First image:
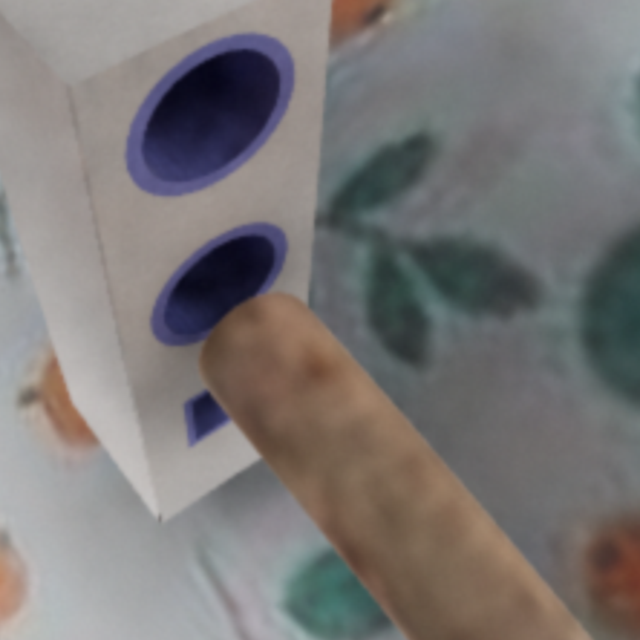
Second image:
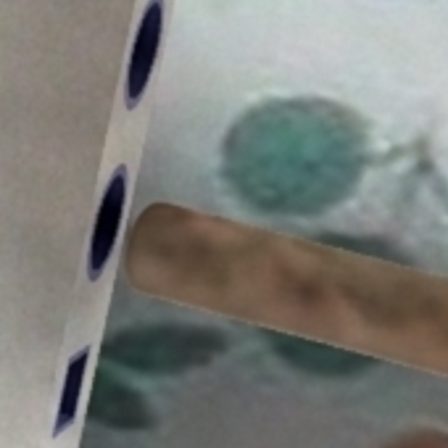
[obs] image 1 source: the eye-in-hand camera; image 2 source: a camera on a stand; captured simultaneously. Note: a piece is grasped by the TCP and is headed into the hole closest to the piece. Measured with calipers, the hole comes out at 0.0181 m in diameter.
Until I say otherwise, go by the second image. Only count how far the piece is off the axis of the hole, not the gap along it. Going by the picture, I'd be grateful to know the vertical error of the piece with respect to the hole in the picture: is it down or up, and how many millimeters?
Down, 2.3 mm
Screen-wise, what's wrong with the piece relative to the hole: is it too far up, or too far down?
It's too far down on the screen.
